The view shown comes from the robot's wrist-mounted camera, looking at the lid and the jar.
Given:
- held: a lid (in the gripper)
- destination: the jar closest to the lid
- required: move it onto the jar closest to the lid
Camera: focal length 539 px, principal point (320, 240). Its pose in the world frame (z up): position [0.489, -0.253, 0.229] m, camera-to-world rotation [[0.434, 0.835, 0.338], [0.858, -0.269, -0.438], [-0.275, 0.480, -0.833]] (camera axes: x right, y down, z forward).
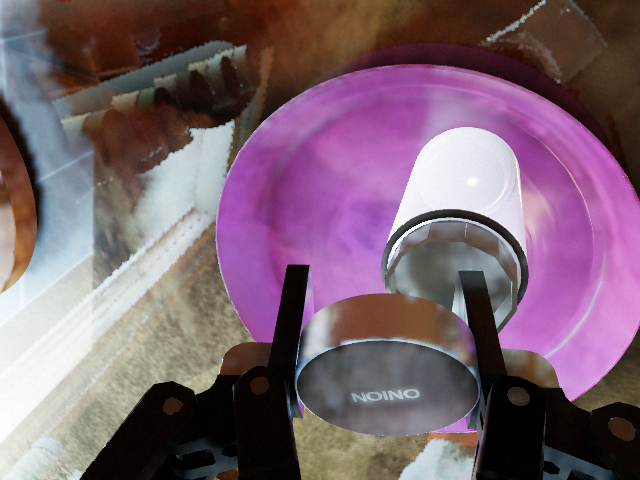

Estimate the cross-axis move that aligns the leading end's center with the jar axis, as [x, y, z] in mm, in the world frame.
[5.0, 12.5, 0.0]
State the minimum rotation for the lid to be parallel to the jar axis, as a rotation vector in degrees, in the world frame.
[3, -17, 0]
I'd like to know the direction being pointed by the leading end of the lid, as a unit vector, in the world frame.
[-0.30, -0.05, -0.95]
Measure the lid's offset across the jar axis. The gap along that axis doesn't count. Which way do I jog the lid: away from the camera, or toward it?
toward
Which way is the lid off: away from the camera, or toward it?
away
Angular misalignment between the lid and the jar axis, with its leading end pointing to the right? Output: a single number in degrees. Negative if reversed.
-11
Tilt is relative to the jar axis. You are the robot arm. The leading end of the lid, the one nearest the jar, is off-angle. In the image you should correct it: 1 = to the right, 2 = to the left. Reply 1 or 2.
1
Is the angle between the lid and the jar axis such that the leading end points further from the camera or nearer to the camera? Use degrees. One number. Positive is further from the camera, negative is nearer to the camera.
-14
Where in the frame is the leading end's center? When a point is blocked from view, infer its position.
(385, 349)
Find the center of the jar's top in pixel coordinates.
(448, 294)
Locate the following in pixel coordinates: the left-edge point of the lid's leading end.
(299, 343)
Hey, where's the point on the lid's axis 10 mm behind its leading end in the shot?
(385, 384)
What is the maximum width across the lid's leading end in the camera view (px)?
175 px
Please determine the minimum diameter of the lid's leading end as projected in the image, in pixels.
101 px
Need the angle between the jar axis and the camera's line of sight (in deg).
35 degrees
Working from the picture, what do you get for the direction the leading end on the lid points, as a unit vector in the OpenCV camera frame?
[0.09, -0.69, 0.72]
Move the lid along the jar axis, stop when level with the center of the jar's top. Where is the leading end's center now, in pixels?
(401, 289)
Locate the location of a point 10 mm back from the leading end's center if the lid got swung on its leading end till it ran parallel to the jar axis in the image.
(378, 376)
